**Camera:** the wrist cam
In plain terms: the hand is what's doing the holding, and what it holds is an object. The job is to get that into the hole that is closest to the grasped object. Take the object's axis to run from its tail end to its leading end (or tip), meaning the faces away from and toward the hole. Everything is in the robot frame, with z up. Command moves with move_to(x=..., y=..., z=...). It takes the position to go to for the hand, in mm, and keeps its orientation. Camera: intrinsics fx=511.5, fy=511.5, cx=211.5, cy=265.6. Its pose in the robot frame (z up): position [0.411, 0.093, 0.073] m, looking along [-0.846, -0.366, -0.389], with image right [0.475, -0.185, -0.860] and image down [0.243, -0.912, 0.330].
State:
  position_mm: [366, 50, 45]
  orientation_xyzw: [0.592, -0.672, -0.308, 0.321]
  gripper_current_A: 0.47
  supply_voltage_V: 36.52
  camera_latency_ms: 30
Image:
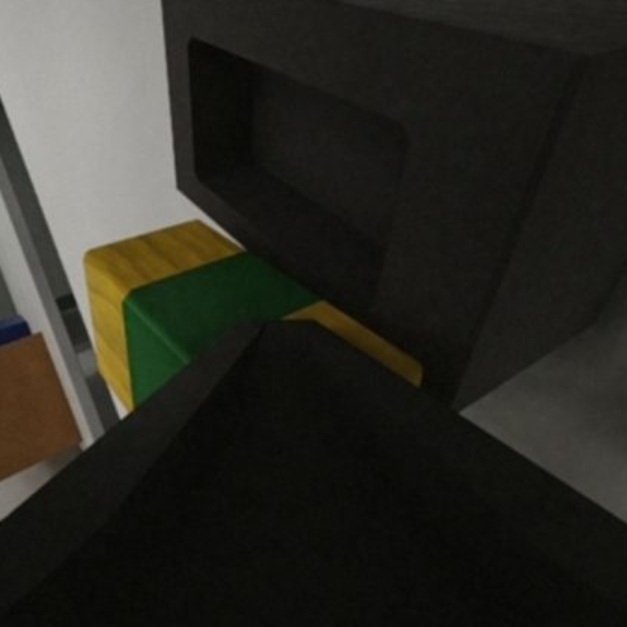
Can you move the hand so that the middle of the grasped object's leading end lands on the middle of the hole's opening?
move_to(x=361, y=76, z=40)
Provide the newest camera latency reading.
30 ms
